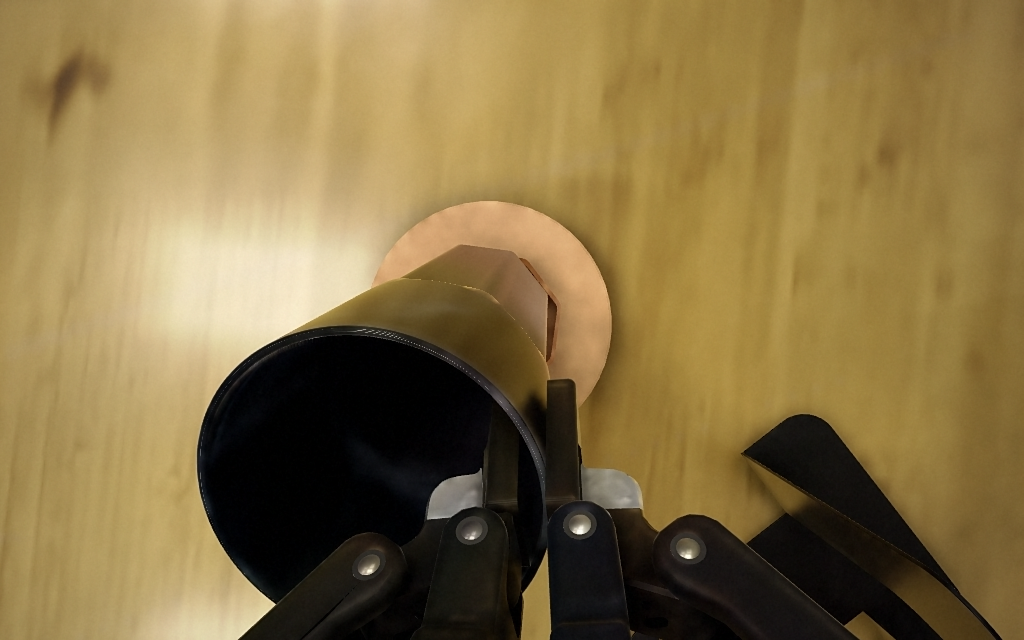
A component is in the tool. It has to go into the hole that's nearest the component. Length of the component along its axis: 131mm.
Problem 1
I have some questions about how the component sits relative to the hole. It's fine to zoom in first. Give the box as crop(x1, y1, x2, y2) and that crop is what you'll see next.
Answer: crop(220, 0, 770, 550)
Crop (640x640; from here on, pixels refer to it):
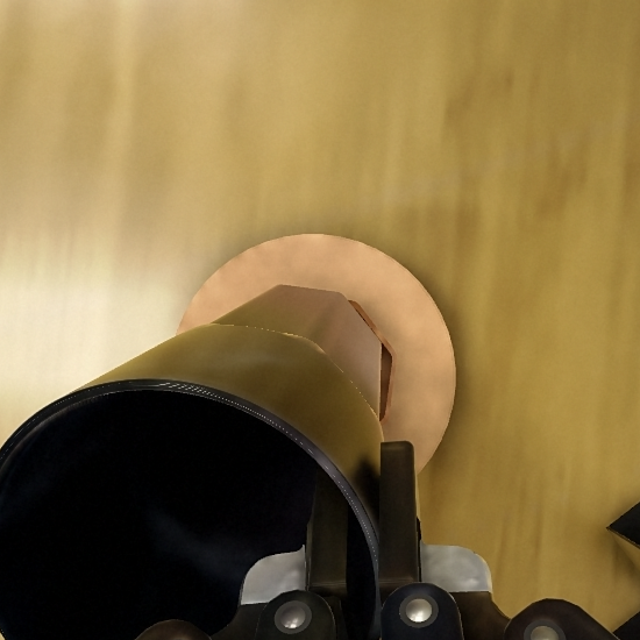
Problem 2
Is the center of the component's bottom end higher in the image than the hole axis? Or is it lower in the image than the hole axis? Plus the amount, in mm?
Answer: 5 mm higher
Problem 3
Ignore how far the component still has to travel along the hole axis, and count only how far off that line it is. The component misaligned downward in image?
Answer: No
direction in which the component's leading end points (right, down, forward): [0.14, -0.32, 0.94]
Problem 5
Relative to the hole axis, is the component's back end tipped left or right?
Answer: left
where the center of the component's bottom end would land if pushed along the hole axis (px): (304, 360)
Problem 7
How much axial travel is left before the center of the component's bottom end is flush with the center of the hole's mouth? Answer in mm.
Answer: Unclear when looking along the axis: probably 0 to 18 mm. A look from the side would settle it.
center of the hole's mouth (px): (312, 376)
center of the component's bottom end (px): (303, 360)
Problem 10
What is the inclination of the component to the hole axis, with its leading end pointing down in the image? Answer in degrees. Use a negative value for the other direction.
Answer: -19
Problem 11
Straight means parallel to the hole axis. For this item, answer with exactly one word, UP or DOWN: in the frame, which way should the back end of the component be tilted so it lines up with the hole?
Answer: UP
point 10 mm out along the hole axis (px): (311, 376)
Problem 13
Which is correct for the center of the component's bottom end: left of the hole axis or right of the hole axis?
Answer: left
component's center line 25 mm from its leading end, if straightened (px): (299, 357)
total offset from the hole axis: 6 mm
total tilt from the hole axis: 21°
